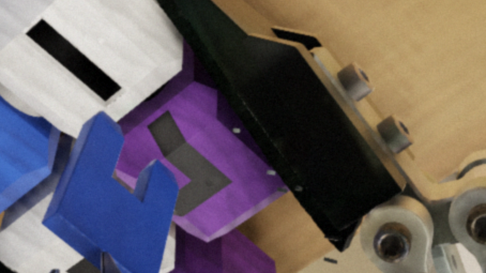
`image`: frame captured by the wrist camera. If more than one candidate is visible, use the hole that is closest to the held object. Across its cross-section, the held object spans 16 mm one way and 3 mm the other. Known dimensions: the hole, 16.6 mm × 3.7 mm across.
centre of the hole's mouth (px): [74, 63]
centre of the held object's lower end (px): [136, 144]
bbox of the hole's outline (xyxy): [24, 19, 121, 103]
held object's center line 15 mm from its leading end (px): [112, 217]
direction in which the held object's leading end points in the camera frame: [0.14, -0.57, 0.81]
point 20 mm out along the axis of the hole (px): [56, 138]
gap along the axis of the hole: 17.7 mm
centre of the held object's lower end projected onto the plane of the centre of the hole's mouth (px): [142, 76]
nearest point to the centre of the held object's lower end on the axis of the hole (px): [58, 129]

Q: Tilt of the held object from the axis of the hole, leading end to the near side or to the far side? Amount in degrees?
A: near side, 3°

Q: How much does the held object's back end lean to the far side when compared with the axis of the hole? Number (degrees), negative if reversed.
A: 3

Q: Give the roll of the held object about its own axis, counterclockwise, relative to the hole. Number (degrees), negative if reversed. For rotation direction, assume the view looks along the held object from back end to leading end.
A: 1

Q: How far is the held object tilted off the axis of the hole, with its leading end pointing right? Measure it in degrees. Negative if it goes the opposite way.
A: 8

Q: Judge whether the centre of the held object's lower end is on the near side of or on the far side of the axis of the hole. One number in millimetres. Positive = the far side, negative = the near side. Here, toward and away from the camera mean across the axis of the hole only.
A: 0.4
